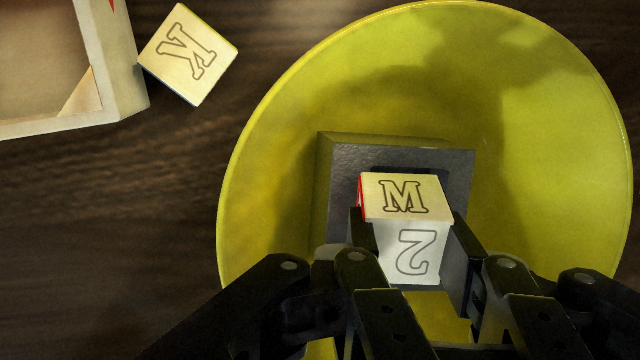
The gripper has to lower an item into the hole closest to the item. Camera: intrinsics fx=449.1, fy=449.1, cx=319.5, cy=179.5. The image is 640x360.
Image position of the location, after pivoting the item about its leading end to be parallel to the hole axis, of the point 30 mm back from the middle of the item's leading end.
x=424, y=228

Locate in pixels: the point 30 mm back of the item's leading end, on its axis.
x=404, y=251

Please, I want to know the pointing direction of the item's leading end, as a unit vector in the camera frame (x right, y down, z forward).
[0.02, -0.51, 0.86]

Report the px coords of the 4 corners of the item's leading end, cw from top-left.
x=358, y=171, x=438, y=174, x=427, y=234, x=353, y=231

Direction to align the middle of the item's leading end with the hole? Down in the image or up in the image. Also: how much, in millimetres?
Down, 5.6 mm

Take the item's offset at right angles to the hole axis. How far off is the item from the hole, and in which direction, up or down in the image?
5.6 mm up

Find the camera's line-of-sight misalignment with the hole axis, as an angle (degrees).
28°

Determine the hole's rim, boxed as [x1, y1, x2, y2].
[361, 165, 449, 244]

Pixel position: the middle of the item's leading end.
x=394, y=203

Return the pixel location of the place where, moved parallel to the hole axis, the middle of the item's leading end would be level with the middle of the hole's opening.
x=383, y=195

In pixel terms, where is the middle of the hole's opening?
x=405, y=206

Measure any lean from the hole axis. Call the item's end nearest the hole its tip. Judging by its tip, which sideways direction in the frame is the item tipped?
Right

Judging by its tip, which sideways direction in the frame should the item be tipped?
Left

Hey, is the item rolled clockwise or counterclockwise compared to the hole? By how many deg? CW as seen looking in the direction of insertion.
Counterclockwise, 5°

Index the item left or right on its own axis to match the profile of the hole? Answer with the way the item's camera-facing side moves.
Right

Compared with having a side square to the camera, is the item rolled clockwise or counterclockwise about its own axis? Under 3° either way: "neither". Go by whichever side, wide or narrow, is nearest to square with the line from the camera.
Clockwise

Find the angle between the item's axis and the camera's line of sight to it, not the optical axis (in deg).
35°

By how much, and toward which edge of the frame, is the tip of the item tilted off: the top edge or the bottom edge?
17° toward the top edge
